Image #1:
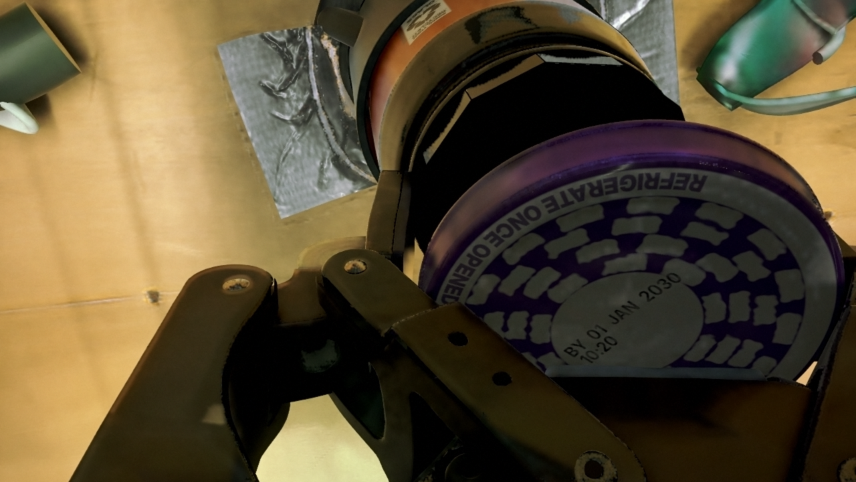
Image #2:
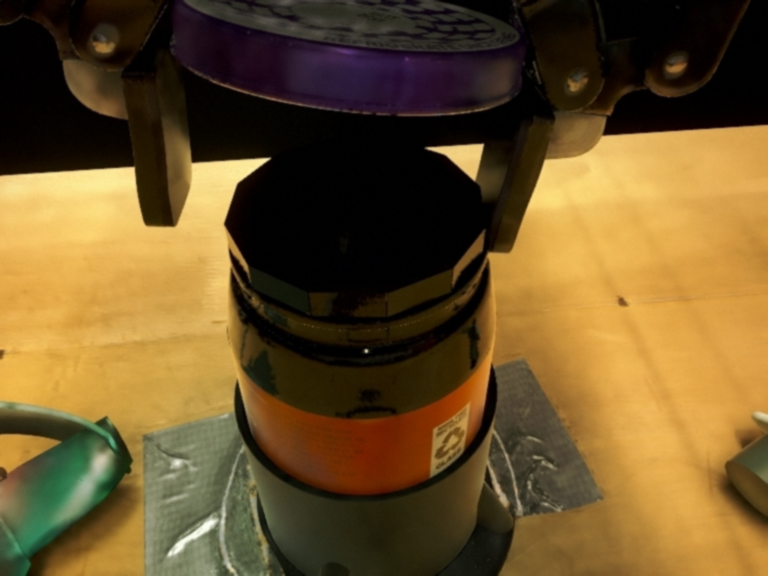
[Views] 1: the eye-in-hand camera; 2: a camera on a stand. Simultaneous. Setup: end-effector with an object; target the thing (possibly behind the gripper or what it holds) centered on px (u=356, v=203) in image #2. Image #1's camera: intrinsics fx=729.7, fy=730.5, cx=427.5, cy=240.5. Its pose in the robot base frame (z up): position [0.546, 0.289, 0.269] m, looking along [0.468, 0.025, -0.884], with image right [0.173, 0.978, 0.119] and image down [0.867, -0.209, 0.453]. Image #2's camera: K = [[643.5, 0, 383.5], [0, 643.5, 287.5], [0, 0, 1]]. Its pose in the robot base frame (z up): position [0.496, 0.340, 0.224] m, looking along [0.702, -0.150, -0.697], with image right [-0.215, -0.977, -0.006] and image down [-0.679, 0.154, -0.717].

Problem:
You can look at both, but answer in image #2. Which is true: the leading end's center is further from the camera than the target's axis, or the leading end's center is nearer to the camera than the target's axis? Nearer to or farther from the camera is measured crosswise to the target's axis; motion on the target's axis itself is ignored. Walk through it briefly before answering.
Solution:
Image #2: leading end at [350, 60], target at [356, 203]
Image #1: leading end at [616, 293], target at [561, 203]
Let g be the gap along the axis, d the offset away from image #2's camera, and s the offset to the right in image #2
s ≈ 0.1 mm
In image #2 it looks 27.8 mm out along the axis: 0.8 g + 0.6 d = 27.8
In image #1 it looks -1.0 mm across the axis (right is positive): -0.56 d - 0.83 s = -1.0
Solving: g = 33.5 mm, d = 1.6 mm
So: Further
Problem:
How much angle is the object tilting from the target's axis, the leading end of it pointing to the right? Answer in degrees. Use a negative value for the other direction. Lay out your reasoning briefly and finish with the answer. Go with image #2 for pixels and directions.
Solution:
Leading end at [350, 60]
10 mm back along its center line: [355, 5]
If it were straight, that would be at [348, 7]
The difference has a component of 7.3 px to the right
At about 5.39 px/mm, that's 7.3 / 5.39 = 1.4 mm
Its tail end leans asin(1.4 / 10) = 8° that way, so its leading end points to the left
So: -8
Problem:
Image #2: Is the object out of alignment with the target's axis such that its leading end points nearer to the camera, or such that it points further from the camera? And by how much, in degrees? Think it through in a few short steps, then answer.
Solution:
If it were straight, the object would be seen about 65° from end-on
It's seen about 77° from end-on
Its tail end leans 77 - 65 = 12° further from the camera, so its leading end points nearer to the camera
So: Nearer, 12°
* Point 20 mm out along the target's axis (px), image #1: [592, 248]
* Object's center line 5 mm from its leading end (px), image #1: [622, 314]
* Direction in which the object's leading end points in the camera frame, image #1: [0.01, -0.62, 0.78]
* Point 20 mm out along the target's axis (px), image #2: [352, 126]
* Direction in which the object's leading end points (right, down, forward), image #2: [-0.12, 0.84, 0.53]
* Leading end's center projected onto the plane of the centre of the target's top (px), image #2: [356, 199]
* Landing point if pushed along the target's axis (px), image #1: [560, 210]
